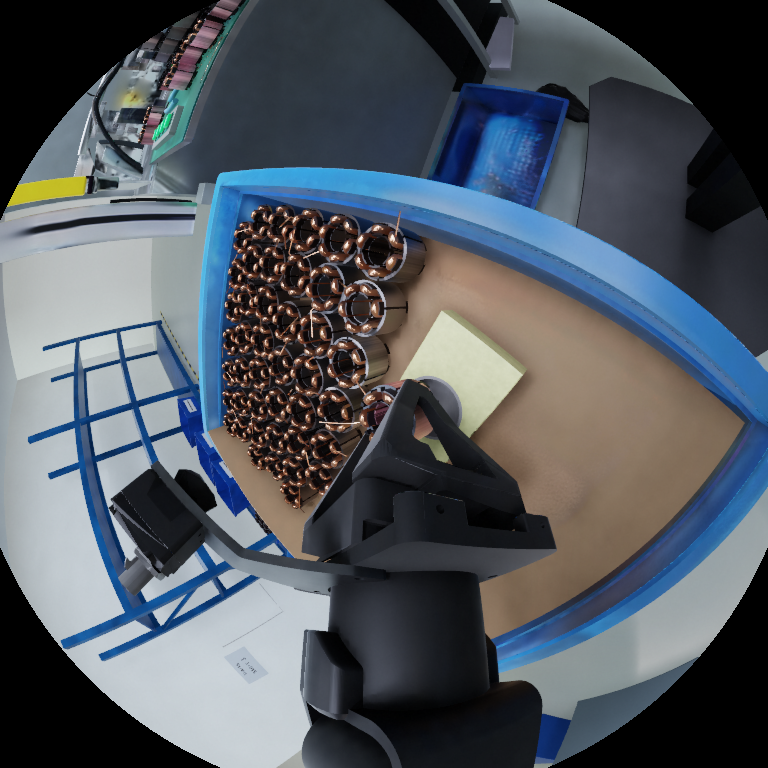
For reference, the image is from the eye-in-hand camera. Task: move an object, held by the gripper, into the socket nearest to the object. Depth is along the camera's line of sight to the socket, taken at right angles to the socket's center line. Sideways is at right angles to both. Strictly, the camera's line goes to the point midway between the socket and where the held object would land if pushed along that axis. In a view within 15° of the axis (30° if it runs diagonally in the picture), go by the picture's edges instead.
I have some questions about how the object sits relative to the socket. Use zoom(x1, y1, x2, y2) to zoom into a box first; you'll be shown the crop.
zoom(330, 350, 480, 500)
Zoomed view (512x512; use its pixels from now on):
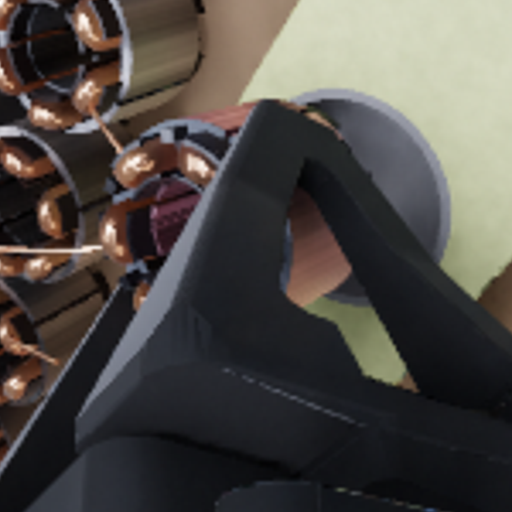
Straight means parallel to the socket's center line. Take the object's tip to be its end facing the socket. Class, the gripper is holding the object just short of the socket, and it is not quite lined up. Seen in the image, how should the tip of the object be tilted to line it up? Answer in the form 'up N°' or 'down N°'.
up 6°
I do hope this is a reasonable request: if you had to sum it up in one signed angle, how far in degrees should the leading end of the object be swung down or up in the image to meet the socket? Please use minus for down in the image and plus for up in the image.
+6°
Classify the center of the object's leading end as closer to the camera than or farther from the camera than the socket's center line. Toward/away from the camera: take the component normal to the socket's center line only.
Farther
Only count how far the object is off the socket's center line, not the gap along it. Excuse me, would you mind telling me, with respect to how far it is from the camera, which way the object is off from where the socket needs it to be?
Too far from the camera
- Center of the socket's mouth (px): (344, 200)
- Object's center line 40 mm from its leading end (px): (147, 251)
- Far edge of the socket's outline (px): (274, 244)
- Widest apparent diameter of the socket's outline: 207 px
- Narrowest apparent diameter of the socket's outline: 174 px
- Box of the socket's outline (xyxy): [255, 99, 441, 296]
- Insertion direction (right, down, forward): [0.58, -0.24, 0.78]
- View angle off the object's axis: 37°
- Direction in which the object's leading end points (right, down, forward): [0.64, -0.15, 0.75]
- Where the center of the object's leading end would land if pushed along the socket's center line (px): (312, 183)
